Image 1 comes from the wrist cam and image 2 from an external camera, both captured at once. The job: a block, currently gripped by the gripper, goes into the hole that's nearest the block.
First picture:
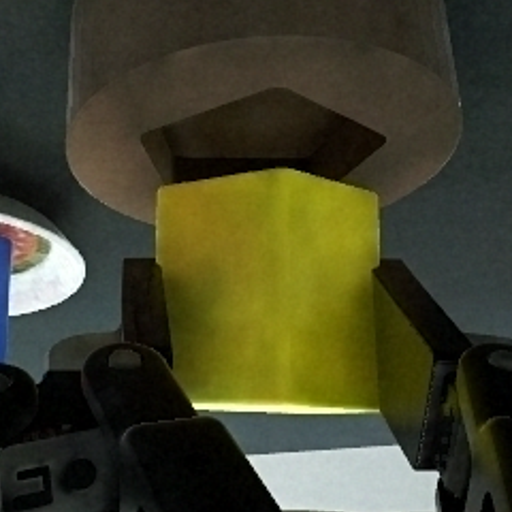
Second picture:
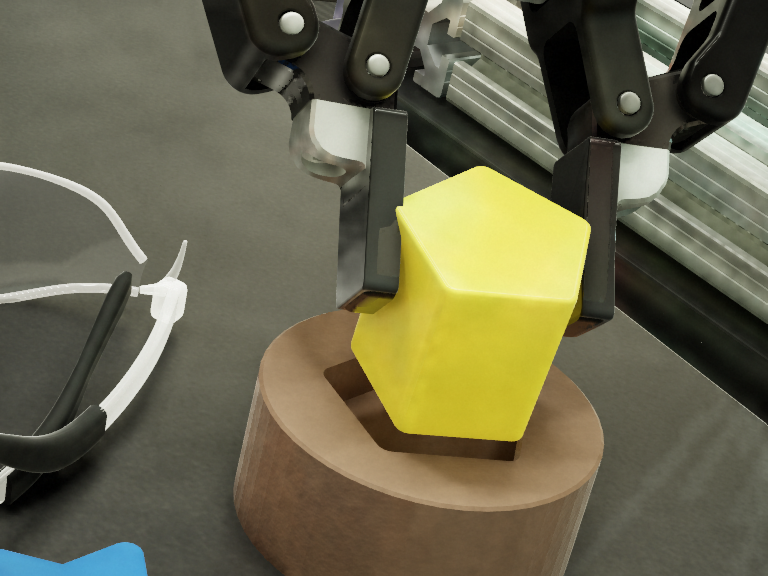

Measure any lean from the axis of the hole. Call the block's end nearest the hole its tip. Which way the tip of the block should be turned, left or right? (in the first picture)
It should be turned to the left.
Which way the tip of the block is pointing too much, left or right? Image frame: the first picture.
It points too much to the right.
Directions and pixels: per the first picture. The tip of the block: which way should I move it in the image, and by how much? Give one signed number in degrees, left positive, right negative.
3°
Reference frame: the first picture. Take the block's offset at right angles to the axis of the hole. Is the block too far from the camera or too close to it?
Too far from the camera, by 2 mm.
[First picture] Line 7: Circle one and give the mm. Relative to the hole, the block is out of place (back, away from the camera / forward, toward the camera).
Back, away from the camera, 2 mm
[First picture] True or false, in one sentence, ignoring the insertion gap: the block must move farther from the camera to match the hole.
False, it must not move farther from the camera.
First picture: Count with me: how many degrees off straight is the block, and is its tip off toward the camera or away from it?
12 degrees, toward the camera.
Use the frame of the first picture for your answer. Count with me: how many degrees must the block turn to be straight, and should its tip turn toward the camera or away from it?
12 degrees, away from the camera.
